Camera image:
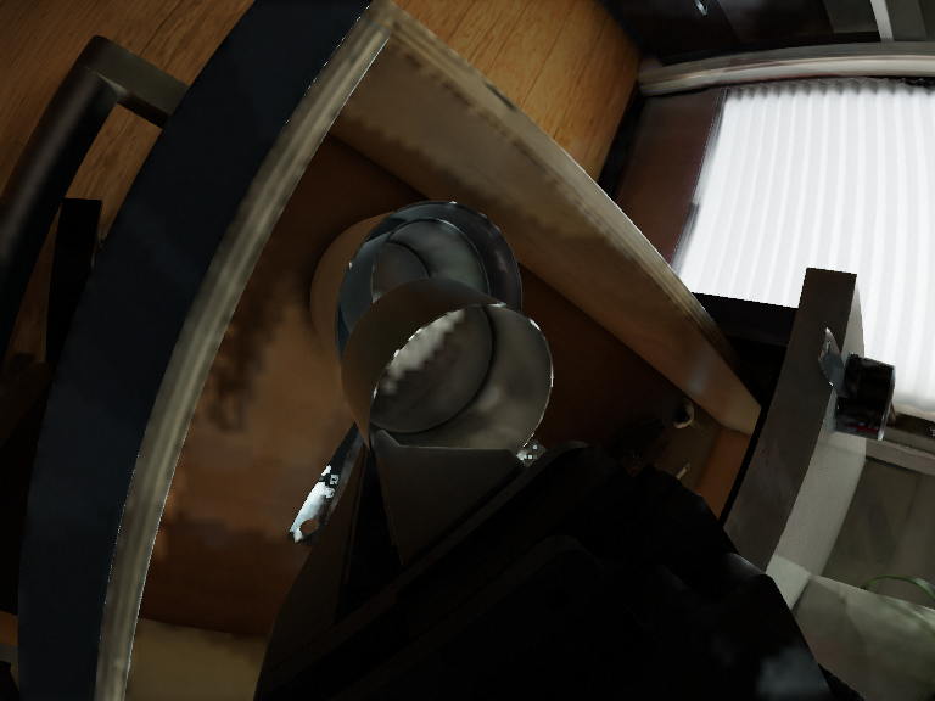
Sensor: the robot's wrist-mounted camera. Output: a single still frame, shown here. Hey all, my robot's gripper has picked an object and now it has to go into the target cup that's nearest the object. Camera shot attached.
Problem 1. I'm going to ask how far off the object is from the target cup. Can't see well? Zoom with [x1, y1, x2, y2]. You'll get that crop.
[30, 70, 570, 610]
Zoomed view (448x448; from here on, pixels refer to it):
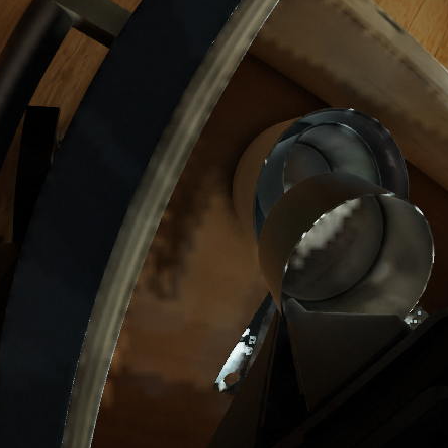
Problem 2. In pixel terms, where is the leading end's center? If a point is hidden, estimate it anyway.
x=326, y=241
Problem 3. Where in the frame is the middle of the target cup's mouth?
x=337, y=200
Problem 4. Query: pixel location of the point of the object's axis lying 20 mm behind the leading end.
x=351, y=265
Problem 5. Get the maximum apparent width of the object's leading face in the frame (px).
141
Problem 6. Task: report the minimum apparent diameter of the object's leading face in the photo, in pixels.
116
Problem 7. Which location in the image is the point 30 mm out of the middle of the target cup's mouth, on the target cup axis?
x=377, y=209
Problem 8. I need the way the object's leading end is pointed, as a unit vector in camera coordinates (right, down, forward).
[-0.48, -0.37, 0.79]
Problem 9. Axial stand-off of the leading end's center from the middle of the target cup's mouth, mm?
31 mm
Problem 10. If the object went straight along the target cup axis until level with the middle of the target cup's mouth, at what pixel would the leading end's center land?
x=290, y=226
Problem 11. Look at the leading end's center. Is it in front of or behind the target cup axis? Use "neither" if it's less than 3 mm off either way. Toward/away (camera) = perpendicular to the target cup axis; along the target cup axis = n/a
in front
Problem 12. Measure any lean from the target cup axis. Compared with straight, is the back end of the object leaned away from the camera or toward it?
Toward the camera
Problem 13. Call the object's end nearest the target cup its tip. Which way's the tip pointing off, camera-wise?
Away from the camera.
